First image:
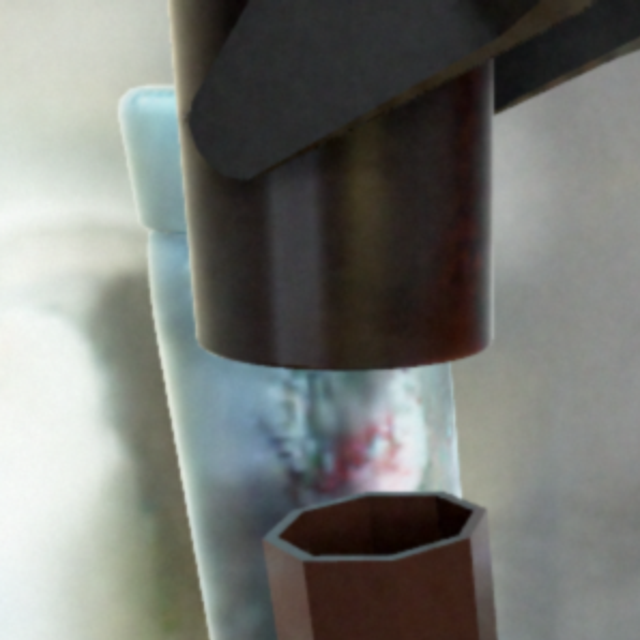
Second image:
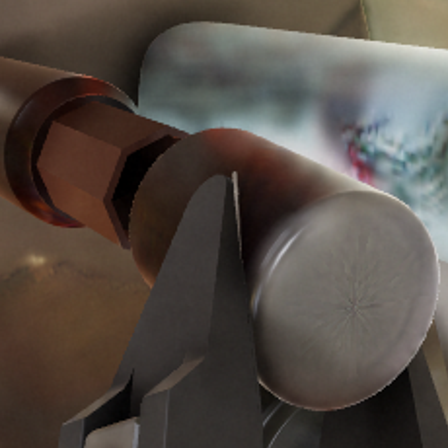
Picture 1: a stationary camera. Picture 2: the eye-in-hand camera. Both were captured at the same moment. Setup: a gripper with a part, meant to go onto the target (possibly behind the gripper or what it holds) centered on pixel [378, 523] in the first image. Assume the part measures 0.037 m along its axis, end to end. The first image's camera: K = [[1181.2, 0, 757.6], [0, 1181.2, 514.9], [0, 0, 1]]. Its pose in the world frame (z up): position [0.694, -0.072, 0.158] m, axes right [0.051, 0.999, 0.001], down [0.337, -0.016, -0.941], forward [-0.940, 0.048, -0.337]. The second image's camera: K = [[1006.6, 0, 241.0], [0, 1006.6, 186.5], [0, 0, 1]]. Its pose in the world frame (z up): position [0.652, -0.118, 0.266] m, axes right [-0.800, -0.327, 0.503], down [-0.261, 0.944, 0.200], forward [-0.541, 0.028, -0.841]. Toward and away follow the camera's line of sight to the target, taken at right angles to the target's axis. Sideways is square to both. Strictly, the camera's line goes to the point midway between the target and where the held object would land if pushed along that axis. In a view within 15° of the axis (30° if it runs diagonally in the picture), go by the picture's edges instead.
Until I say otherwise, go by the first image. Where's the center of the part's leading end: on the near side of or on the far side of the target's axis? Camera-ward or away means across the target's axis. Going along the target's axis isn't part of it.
Near side
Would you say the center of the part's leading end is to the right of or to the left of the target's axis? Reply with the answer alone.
Left
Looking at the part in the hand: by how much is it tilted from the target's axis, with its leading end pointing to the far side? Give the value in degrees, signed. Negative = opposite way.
2
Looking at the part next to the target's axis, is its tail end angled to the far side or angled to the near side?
Near side
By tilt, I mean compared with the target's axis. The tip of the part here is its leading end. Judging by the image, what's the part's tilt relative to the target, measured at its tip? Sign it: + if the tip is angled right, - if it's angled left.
-3°
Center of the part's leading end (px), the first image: (351, 339)
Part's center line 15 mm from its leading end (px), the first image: (342, 191)
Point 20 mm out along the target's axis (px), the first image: (358, 346)
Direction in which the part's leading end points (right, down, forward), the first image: [-0.06, 0.94, 0.34]
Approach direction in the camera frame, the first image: [0.00, 0.94, 0.34]
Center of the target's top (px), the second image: (168, 194)
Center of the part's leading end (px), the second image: (215, 219)
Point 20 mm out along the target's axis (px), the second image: (224, 220)
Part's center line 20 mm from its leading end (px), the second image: (281, 260)
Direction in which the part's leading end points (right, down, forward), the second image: [-0.47, -0.26, 0.84]
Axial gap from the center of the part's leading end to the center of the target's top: 21.2 mm
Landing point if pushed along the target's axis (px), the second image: (155, 191)
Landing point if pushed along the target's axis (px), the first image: (373, 531)
